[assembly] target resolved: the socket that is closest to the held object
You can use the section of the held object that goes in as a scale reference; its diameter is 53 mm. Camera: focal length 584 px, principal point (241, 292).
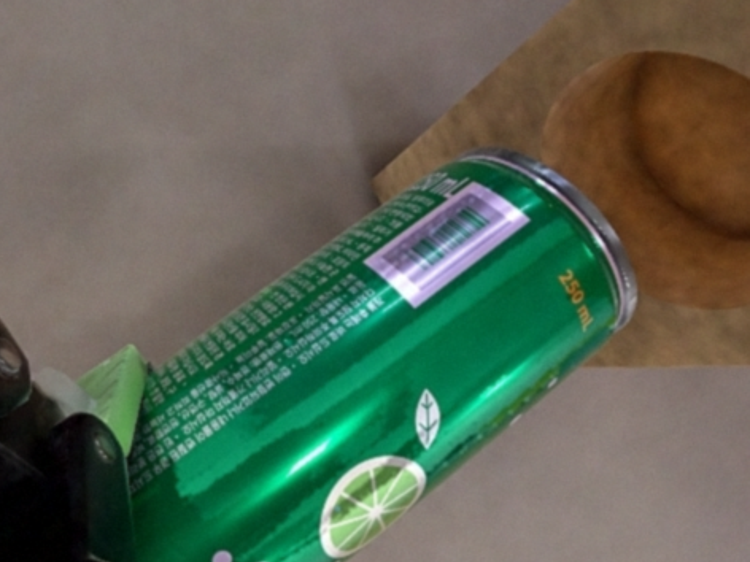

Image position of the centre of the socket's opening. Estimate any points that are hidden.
(656, 189)
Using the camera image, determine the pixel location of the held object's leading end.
(529, 243)
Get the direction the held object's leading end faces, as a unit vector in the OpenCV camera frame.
[0.80, -0.58, 0.13]
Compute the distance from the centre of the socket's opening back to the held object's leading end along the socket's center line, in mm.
17
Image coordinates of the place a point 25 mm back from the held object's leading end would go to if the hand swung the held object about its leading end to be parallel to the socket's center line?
(441, 297)
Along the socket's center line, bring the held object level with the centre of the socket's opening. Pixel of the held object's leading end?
(585, 208)
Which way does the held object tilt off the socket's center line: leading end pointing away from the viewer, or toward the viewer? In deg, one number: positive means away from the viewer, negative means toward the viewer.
-5
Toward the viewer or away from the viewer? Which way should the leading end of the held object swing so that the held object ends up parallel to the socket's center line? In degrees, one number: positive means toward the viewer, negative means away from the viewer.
-5
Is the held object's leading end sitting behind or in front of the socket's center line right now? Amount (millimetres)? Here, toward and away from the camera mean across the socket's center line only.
18 mm behind
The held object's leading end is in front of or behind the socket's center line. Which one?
Behind
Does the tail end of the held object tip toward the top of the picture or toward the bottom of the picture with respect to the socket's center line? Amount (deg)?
5° down
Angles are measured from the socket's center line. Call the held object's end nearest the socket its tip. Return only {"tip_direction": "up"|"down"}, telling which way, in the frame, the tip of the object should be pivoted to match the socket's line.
{"tip_direction": "down"}
